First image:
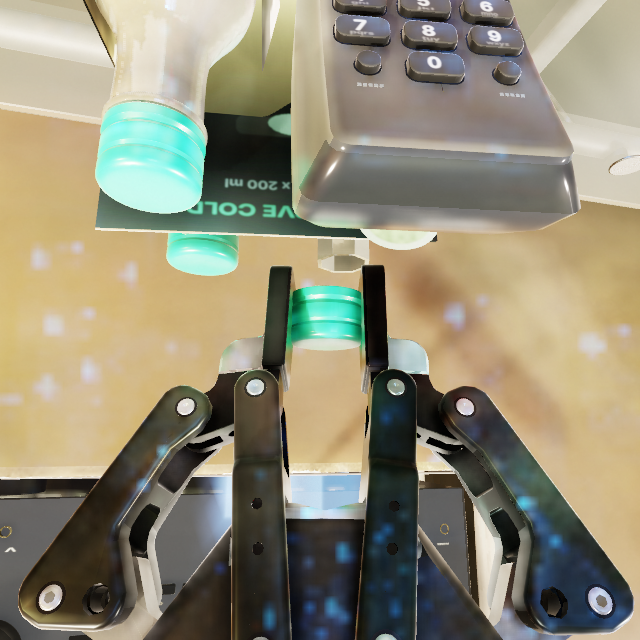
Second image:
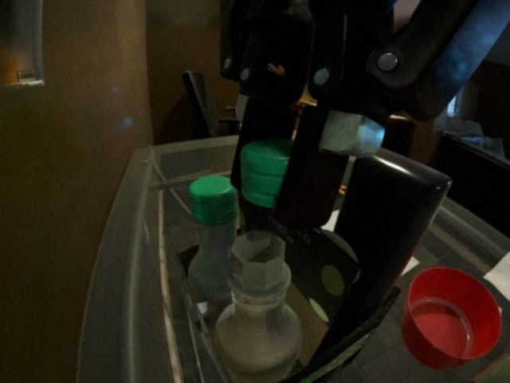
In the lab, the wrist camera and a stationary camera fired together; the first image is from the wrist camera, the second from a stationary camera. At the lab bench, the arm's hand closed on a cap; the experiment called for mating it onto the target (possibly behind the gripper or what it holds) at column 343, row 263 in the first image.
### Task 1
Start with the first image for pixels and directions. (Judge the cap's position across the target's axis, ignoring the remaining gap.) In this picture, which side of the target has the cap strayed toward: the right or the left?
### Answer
It has strayed toward the left.
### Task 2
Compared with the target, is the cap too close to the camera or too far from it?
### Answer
Too close
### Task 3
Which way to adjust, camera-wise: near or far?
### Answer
Far.
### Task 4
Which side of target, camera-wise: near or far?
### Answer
Near.
